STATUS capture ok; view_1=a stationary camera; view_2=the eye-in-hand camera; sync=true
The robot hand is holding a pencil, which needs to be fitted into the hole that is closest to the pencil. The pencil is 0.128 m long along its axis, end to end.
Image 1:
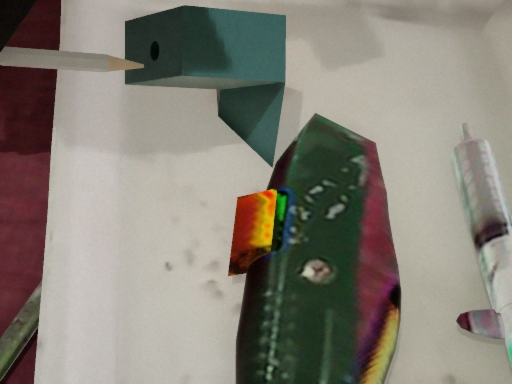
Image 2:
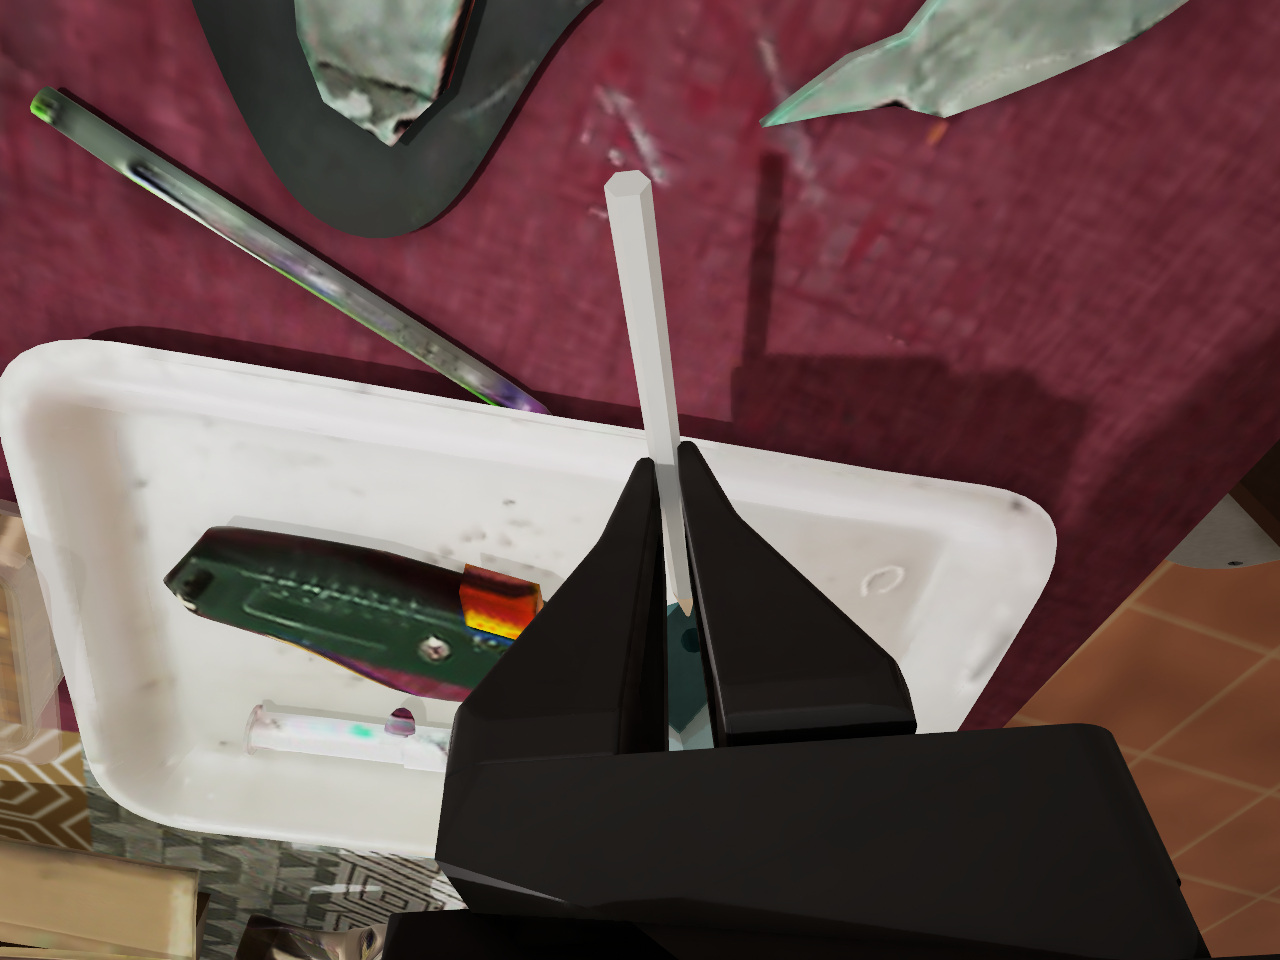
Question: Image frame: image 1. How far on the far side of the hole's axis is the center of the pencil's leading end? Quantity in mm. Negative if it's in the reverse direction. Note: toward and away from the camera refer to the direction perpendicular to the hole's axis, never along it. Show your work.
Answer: Image 1: leading end at (143, 66), hole at (154, 50)
Image 2: leading end at (687, 614), hole at (694, 640)
Let g be the gap along the axis, d the offset away from image 1's camera, and s the offset downward in image 1
s ≈ 5.5 mm
In image 1 it looks 3.6 mm out along the axis: 0.9 g + 0.44 d = 3.6
In image 2 it looks -0.5 mm across the axis (right is positive): 0.83 d - 0.55 s = -0.5
Solving: g = 2.5 mm, d = 3.0 mm
Answer: 3.0
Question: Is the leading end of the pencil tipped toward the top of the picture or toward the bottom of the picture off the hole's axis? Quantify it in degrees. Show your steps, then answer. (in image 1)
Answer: Leading end at (143, 66)
30 mm back along its center line: (60, 60)
If it were straight, that would be at (61, 60)
The difference has a component of 0.7 px toward the top of the picture
At about 3.04 px/mm, that's 0.7 / 3.04 = 0.2 mm
Its back end leans asin(0.2 / 30) = 0° that way
Answer: 0°
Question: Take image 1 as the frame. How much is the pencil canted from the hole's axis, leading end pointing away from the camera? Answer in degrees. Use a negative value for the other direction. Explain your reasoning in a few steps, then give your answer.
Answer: If it were straight, the pencil would be seen about 64° from end-on
It's seen about 65° from end-on
Its back end leans 65 - 64 = 1° further from the camera, so its leading end points nearer to the camera
Answer: -1
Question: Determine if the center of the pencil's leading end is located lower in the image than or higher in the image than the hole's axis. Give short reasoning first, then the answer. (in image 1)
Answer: Leading end at (143, 66), hole at (154, 50)
Gap along the axis ≈ 2.5 mm
Pushed straight in, it lands at (150, 66)
Its miss has a component of 15.9 px toward the bottom of the picture
Scale that way ≈ 2.92 px/mm
Offset = 15.9 / 2.92 = 5.4 mm
Answer: lower
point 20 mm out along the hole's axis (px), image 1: (100, 46)
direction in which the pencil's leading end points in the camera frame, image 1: [0.85, 0.00, 0.52]
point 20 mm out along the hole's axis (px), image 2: (688, 605)
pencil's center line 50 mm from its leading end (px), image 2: (673, 508)
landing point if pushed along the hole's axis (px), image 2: (688, 618)
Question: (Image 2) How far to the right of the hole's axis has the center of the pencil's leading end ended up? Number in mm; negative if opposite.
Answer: -0.5
